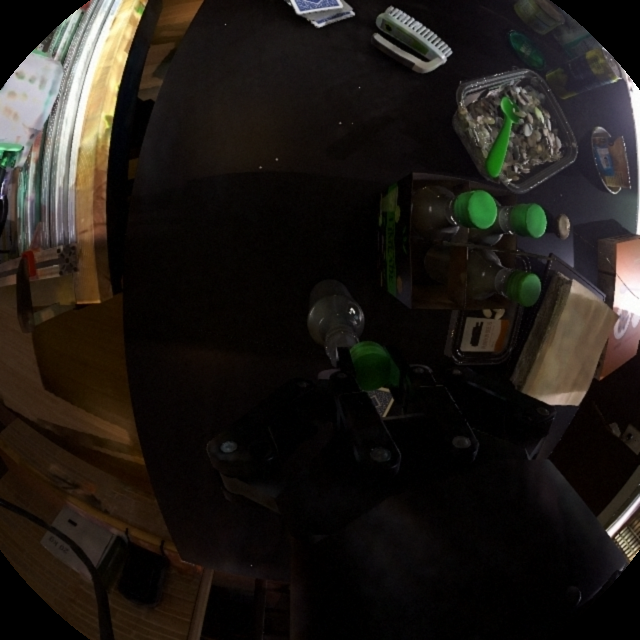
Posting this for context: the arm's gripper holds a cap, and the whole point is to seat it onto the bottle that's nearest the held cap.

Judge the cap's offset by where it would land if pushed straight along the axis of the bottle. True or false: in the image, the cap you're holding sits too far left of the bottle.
False
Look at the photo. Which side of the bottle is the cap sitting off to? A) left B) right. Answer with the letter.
B
